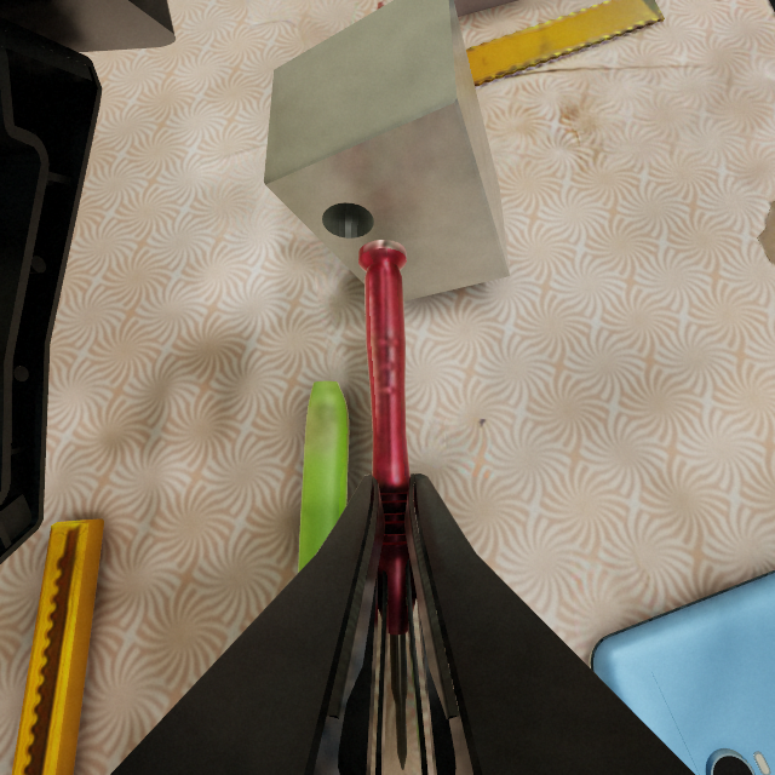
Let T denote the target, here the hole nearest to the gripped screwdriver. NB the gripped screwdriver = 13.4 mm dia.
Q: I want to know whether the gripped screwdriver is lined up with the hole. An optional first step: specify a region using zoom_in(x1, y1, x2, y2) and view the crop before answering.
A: zoom_in(190, 180, 490, 480)
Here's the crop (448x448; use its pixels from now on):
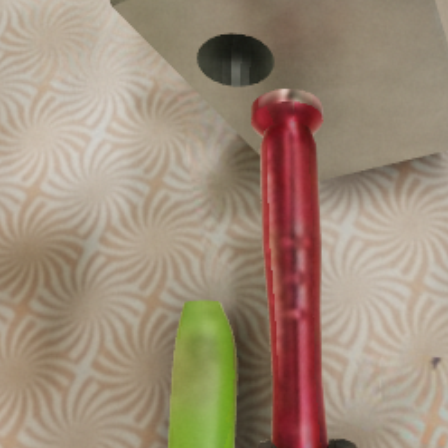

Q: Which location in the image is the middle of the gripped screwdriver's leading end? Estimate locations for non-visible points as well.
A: [286, 105]

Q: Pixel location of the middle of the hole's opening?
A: [235, 61]

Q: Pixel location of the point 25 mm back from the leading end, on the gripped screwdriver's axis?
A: [291, 230]

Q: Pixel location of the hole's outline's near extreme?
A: [234, 33]

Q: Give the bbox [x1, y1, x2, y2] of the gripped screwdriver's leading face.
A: [250, 83, 322, 124]

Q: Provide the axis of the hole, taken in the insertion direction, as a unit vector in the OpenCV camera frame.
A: [-0.01, -0.96, 0.28]

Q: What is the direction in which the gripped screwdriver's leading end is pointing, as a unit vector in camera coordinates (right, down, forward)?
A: [-0.04, -0.97, 0.23]

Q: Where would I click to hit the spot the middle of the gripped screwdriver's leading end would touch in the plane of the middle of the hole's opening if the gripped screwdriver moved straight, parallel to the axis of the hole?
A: [286, 68]

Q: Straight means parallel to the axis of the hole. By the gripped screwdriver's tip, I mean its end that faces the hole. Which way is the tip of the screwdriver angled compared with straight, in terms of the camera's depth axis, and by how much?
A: Toward the camera, 3°

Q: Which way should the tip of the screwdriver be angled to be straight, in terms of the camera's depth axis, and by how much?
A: Away from the camera, 3°

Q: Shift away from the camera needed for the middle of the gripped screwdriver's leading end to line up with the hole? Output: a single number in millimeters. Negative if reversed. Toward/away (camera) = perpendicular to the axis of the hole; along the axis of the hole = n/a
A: -2

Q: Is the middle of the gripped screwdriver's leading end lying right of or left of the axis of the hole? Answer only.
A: right

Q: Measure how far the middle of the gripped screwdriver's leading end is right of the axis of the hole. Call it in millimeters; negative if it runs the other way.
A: 10

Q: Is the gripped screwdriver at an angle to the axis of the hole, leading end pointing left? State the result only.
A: yes
